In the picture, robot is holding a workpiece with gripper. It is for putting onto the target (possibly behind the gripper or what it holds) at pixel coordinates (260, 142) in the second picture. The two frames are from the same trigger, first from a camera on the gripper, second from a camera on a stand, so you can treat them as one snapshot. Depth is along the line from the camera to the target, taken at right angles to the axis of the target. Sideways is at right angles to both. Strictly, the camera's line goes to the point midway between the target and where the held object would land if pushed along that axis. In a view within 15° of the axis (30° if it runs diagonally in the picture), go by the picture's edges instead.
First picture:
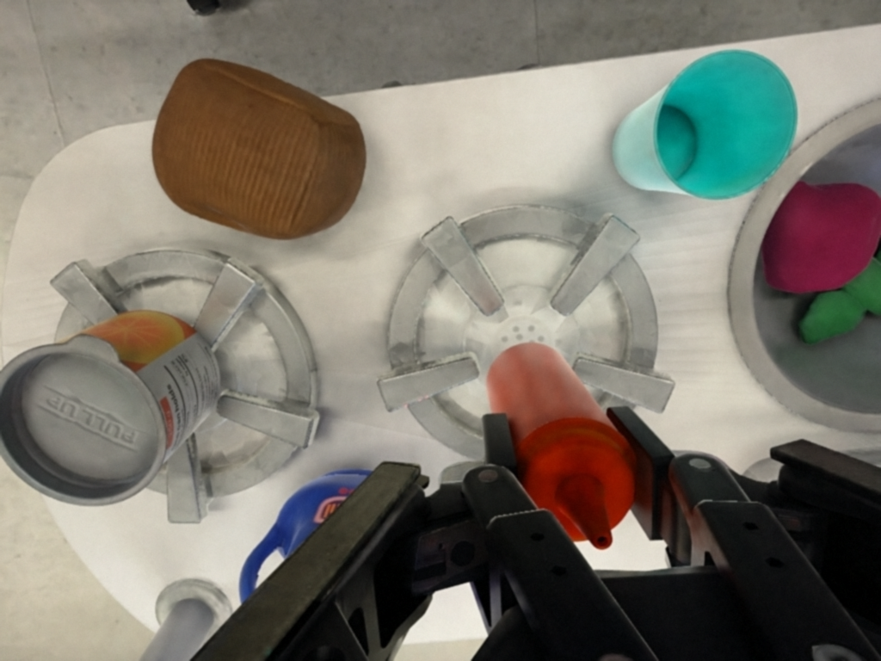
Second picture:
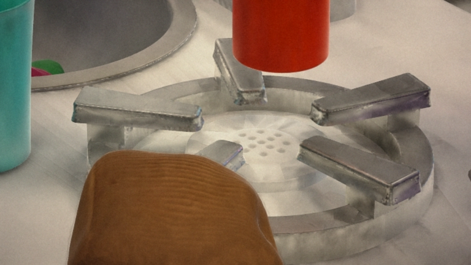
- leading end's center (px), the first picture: (528, 382)
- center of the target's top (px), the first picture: (522, 345)
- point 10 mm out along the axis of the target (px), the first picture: (525, 351)
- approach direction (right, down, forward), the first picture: [0.02, -0.23, 0.97]
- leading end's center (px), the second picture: (280, 54)
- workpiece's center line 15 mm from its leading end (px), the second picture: (281, 16)
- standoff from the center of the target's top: 36 mm
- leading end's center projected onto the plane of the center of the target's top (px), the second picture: (277, 140)
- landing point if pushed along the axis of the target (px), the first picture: (518, 358)
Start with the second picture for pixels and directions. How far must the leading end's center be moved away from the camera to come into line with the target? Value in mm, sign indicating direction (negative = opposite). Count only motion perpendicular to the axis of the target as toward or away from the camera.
-1
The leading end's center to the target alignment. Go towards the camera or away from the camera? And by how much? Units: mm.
towards, 1 mm
